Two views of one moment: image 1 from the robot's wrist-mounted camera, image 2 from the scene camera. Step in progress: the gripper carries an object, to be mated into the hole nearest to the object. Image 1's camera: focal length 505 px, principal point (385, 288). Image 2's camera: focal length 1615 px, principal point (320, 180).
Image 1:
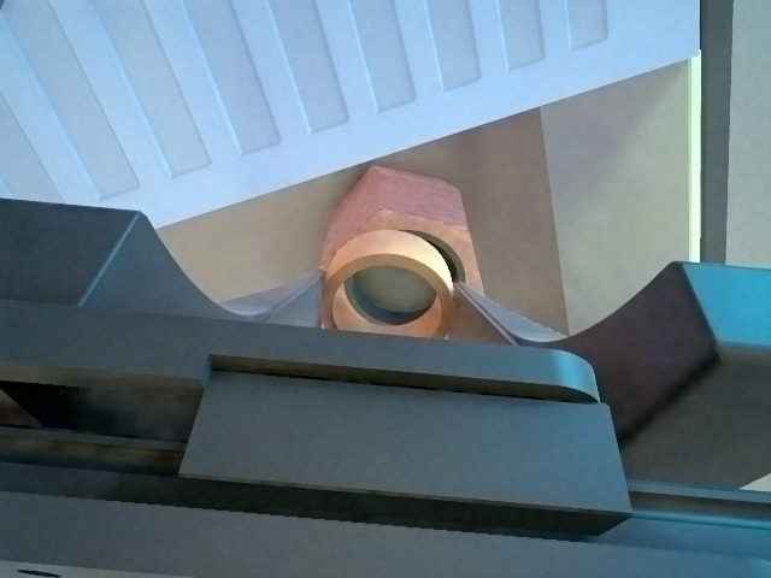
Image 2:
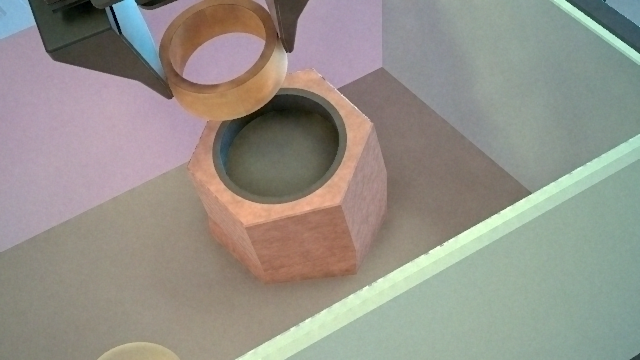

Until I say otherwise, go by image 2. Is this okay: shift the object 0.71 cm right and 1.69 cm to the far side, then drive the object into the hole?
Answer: No. That move goes the wrong way. Swing the object's back end 2° to the near side, pivoting on its leading end. Shift the object 0.71 cm right and 1.69 cm to the near side. Then slide it straight in.
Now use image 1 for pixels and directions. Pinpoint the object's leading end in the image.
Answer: (388, 285)
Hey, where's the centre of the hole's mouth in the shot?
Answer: (404, 283)
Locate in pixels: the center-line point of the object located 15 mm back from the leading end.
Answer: (386, 311)
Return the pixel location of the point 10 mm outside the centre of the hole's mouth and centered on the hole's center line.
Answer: (404, 298)
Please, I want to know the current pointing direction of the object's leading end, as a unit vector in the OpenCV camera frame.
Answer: [0.04, -0.53, 0.85]
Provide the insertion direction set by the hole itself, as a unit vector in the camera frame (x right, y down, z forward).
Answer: [0.02, -0.57, 0.82]
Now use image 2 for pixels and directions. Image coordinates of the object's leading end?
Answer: (229, 71)
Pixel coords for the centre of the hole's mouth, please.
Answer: (279, 144)
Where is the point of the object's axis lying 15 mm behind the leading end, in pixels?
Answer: (217, 44)
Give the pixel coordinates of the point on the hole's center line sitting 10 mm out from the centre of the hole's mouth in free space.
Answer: (273, 129)
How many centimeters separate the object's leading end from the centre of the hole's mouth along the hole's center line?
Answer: 2.70 cm
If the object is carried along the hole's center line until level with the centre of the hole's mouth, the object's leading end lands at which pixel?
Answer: (246, 114)
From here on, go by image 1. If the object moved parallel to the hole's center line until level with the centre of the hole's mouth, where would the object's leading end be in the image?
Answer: (389, 245)
